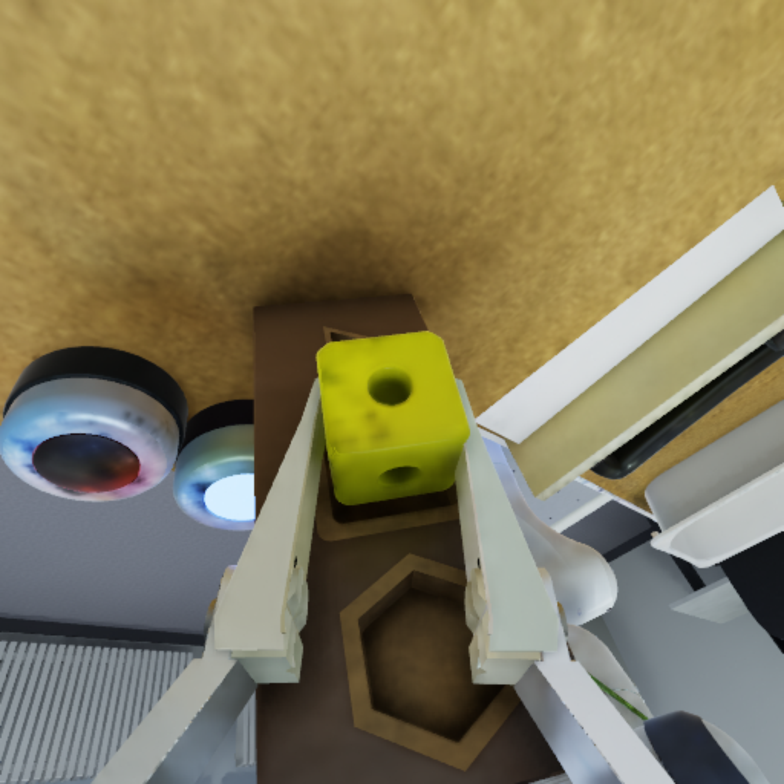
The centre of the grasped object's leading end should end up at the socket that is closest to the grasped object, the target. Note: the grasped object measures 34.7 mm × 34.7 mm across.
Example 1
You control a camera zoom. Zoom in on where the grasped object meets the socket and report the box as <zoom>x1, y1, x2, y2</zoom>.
<zoom>280, 250, 600, 570</zoom>
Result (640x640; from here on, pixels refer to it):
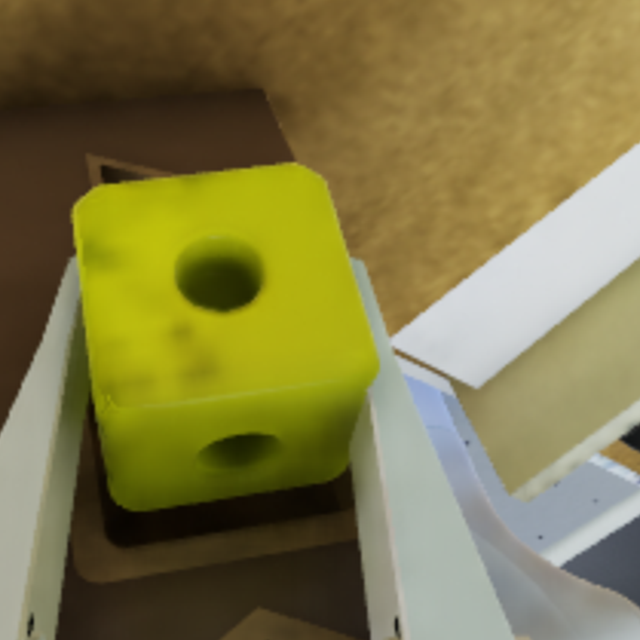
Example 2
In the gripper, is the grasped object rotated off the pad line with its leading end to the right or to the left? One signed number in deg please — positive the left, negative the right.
+1
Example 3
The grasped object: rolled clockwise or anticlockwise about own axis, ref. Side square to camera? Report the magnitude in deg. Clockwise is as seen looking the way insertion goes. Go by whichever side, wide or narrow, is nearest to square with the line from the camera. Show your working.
Across its leading end, its midline runs from (103, 412) to (319, 381)
Square to the camera, that would run from (103, 391) to (322, 402)
So it's rolled about 13° anticlockwise
Final answer: anticlockwise, 13 degrees
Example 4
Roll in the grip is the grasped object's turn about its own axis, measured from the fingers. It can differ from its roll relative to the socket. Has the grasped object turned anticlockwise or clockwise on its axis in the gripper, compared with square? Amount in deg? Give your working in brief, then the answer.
Across its leading end, its midline runs from (103, 412) to (319, 381)
Square in the fingers, that would run from (103, 394) to (322, 398)
So it's rolled about 10° anticlockwise
Final answer: anticlockwise, 10 degrees
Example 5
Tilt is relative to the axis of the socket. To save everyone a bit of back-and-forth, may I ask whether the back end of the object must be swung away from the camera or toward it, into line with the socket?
Away
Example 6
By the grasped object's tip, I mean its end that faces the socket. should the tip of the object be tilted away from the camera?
no
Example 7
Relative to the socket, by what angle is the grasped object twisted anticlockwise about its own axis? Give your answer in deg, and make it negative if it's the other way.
-1
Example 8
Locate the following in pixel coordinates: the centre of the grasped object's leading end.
(212, 396)
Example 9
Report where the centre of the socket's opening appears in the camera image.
(212, 425)
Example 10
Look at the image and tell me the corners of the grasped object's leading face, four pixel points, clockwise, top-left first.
(91, 319), (295, 291), (346, 482), (116, 519)
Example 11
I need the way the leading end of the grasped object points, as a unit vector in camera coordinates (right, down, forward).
[-0.03, 0.55, 0.83]
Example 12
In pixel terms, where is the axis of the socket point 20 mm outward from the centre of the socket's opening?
(216, 340)
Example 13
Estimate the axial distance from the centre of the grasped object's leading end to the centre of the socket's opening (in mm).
6.9 mm
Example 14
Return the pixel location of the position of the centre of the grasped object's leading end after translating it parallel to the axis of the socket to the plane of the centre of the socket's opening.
(211, 424)
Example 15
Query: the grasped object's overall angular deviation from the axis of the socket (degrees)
13 degrees
